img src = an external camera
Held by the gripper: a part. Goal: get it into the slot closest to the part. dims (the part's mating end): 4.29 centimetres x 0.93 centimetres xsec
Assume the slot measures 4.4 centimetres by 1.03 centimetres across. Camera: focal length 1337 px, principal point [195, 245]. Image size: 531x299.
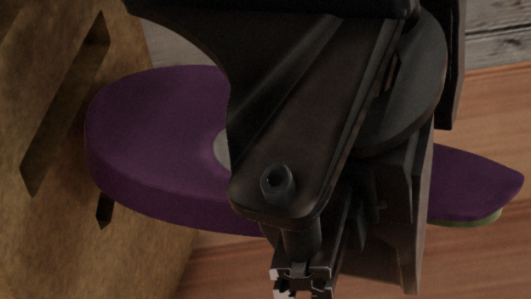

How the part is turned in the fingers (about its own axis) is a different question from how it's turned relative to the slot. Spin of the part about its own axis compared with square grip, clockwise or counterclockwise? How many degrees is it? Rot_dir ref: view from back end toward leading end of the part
17° clockwise
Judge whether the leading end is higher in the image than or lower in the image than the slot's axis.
Lower
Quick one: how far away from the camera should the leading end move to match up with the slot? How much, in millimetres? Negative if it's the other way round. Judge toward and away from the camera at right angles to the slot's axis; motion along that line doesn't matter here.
-6.4
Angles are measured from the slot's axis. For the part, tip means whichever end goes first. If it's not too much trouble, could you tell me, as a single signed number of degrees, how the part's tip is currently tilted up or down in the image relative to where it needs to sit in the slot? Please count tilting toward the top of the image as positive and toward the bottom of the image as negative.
+3°
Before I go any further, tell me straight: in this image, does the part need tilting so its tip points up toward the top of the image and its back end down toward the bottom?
No
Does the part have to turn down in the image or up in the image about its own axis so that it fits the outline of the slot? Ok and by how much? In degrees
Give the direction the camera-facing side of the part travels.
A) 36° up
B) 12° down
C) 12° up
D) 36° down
B
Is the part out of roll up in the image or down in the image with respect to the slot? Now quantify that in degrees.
12° up
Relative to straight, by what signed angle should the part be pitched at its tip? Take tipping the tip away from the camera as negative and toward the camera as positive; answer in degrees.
-11°
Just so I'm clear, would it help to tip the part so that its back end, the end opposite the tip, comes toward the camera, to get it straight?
Yes
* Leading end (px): [88, 121]
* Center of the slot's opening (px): [67, 101]
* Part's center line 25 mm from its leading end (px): [207, 142]
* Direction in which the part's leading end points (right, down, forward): [-0.97, -0.19, 0.14]
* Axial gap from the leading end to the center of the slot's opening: 2.1 mm
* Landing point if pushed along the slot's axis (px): [78, 119]
